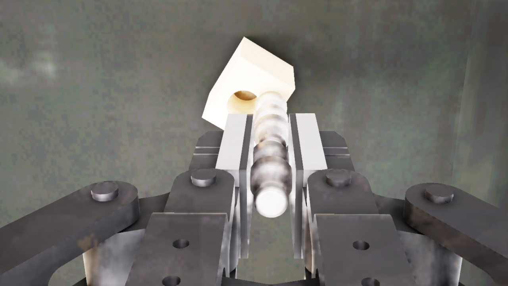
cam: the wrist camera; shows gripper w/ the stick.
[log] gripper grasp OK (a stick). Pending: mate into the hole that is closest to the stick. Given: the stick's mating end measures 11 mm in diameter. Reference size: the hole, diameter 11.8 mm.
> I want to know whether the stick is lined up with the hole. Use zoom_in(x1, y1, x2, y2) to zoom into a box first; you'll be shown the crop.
zoom_in(180, 30, 350, 200)
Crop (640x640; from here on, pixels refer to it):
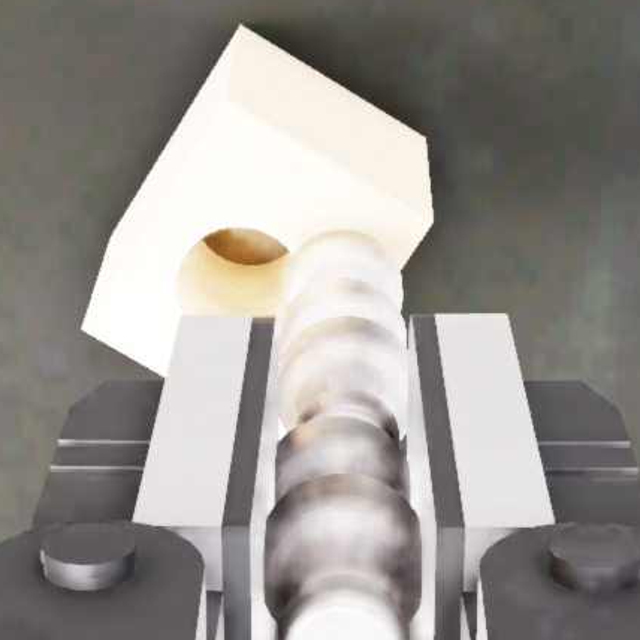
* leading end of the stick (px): (342, 285)
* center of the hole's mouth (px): (239, 287)
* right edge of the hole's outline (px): (303, 293)
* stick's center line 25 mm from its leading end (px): (342, 370)
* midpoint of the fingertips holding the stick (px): (342, 482)
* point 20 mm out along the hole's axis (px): (227, 370)
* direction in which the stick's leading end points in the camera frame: [0.03, -0.33, 0.94]
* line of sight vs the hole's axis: 20 degrees
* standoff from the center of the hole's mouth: 0.4 mm
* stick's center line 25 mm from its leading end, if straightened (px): (340, 391)
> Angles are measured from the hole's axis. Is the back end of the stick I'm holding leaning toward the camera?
Yes.
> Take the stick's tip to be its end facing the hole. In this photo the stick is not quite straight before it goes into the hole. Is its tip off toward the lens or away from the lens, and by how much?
Away from the lens, 4°
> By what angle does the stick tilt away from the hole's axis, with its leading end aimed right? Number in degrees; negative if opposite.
0
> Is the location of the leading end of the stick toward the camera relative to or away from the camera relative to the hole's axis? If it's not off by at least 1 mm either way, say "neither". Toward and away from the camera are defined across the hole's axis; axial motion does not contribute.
toward
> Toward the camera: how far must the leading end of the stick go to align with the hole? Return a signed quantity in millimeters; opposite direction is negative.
-1.2
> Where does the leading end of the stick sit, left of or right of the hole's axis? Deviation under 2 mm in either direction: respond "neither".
right
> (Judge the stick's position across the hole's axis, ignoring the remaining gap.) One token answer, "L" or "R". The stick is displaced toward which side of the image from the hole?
R
